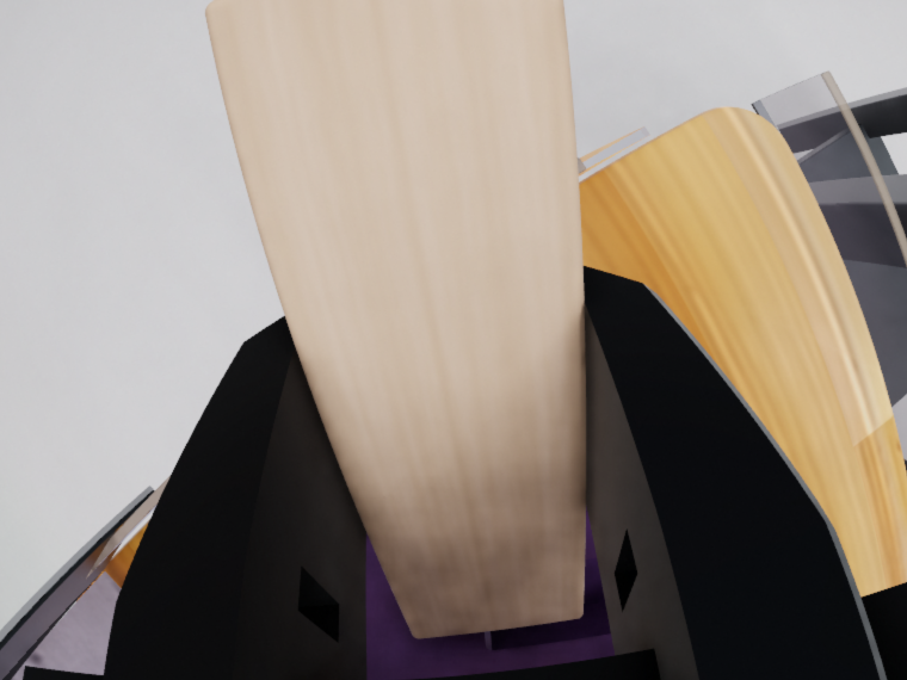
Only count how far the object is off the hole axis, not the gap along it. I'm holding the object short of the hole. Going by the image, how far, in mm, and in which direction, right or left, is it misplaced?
13 mm, left

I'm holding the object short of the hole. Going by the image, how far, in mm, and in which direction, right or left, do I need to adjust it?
13 mm, right

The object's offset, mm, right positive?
-13 mm
